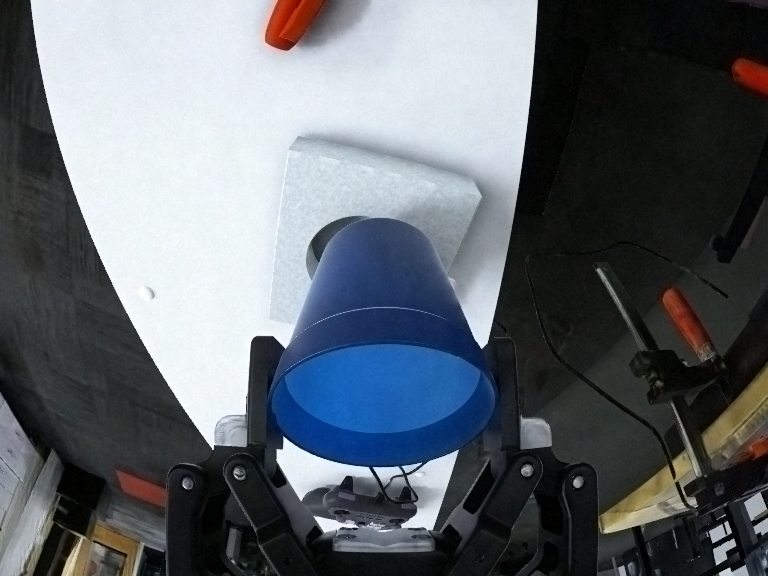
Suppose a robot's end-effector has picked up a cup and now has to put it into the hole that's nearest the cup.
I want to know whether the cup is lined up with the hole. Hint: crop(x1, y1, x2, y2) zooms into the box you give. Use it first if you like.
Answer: crop(180, 30, 600, 450)
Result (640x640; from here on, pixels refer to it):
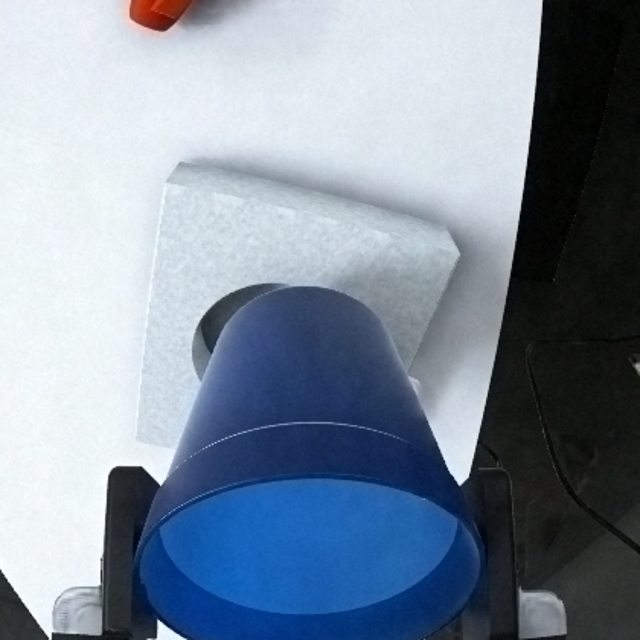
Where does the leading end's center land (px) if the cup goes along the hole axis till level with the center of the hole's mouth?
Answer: [304, 322]
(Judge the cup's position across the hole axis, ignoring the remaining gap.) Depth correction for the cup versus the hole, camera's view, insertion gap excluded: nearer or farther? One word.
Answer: farther
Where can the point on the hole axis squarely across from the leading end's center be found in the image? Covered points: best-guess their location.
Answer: [272, 399]
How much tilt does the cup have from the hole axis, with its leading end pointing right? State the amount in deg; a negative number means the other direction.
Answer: -1
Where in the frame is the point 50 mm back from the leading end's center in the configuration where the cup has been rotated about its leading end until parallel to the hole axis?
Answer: [303, 476]
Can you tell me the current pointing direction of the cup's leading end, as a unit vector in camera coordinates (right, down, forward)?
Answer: [-0.02, -0.63, 0.78]
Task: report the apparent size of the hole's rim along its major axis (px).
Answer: 168 px
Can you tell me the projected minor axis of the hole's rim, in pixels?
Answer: 138 px
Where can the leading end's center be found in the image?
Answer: [304, 361]
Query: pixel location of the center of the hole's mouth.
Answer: [275, 358]
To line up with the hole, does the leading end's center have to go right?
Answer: no
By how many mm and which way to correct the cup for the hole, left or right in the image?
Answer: 10 mm left
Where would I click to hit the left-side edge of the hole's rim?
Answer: [191, 354]
